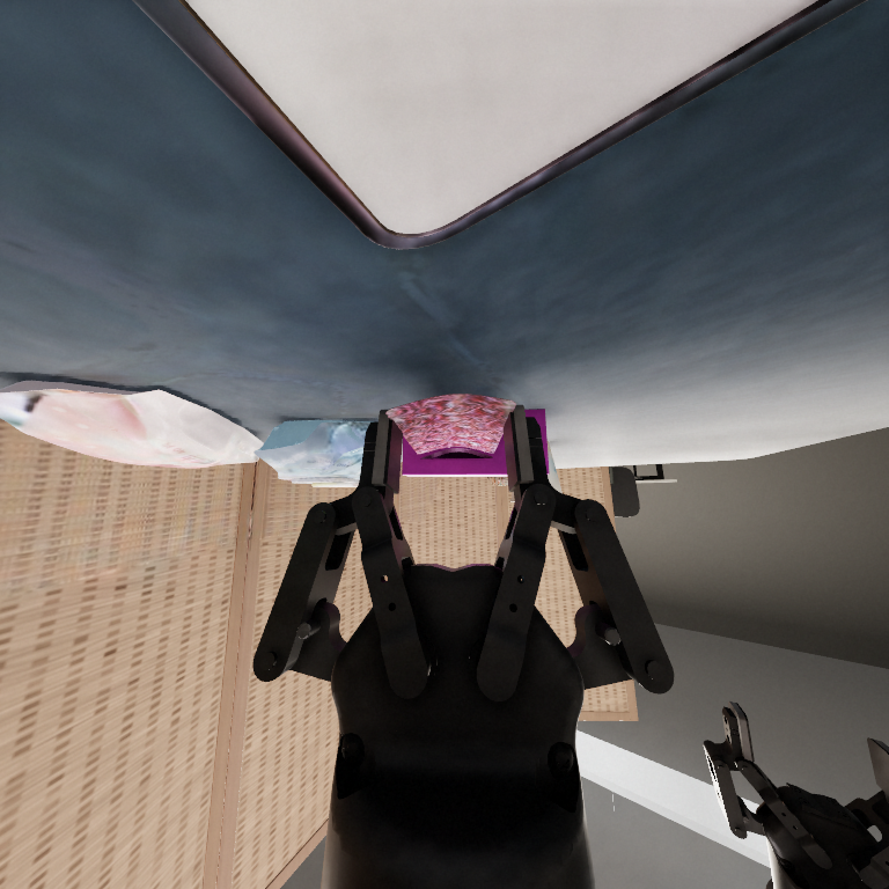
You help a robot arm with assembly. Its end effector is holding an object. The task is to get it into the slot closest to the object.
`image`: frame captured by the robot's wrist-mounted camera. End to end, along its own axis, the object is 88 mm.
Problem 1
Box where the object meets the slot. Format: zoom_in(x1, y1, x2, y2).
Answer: zoom_in(390, 380, 520, 510)
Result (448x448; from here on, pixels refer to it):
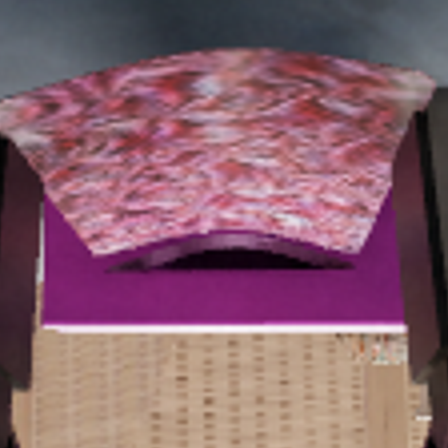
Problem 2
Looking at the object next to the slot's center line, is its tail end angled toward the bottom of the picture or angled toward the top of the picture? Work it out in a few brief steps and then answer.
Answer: Leading end at (226, 242)
50 mm back along its center line: (217, 168)
If it were straight, that would be at (219, 197)
The difference has a component of 29.2 px toward the top of the picture
At about 6.05 px/mm, that's 29.2 / 6.05 = 4.8 mm
Its tail end leans asin(4.8 / 50) = 6° that way, so its leading end points toward the bottom of the picture
=> Up
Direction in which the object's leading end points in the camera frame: [0.07, 0.26, 0.96]
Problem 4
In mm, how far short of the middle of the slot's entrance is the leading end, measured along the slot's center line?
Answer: Hard to tell from nearly end-on: about 0 to 21 mm. A look from the side would settle it.
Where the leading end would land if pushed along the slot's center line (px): (227, 253)
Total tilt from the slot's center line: 6 degrees
